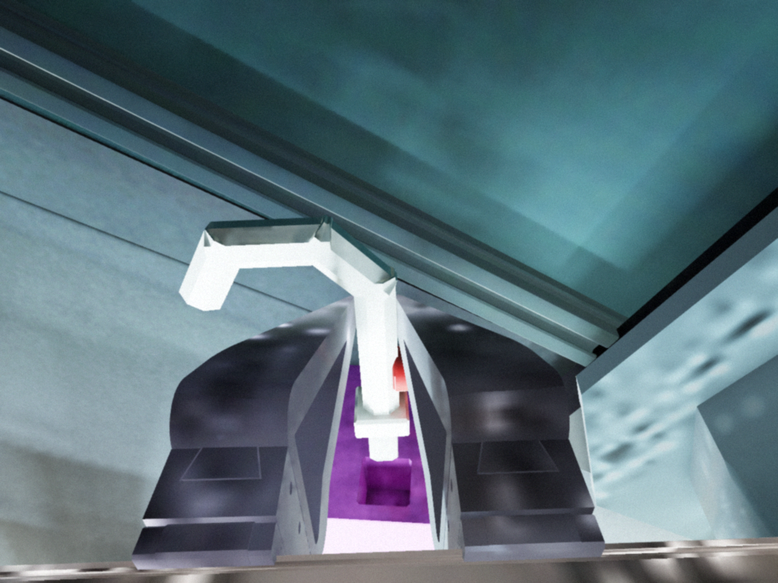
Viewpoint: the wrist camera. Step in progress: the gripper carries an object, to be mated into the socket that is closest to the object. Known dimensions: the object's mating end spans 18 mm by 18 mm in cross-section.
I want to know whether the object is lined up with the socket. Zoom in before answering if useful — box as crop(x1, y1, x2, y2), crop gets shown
crop(220, 250, 510, 540)
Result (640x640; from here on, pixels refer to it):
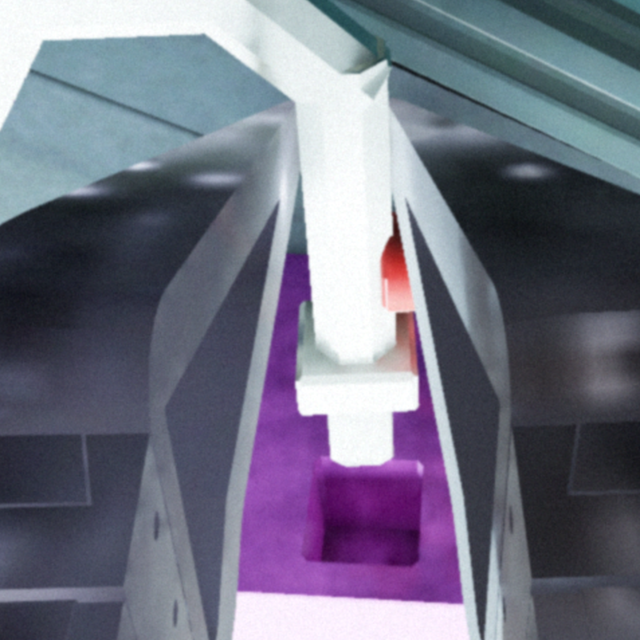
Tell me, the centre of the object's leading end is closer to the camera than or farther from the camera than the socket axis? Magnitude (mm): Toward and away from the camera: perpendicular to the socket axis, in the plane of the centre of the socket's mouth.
0.4 mm closer
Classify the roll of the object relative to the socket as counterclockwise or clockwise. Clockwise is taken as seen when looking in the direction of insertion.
counterclockwise
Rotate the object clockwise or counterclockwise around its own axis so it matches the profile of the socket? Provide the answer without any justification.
clockwise
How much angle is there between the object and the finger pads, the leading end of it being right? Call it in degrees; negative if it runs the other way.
1
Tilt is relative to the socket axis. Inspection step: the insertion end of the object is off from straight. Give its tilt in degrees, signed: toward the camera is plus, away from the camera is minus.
7°
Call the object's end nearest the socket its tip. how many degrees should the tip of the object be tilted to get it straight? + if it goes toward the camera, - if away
-7°
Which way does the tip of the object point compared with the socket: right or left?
Left
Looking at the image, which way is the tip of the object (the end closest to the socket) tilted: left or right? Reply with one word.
left
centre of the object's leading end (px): [362, 451]
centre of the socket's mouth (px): [364, 508]
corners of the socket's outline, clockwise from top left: [315, 456], [423, 460], [418, 567], [300, 560]
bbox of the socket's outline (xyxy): [300, 456, 423, 567]
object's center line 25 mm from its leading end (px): [356, 339]
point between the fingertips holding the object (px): [344, 112]
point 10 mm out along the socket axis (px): [360, 476]
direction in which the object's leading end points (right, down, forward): [0.03, 0.86, 0.51]
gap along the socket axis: 18.0 mm
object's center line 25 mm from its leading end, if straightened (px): [353, 355]
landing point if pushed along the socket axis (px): [368, 510]
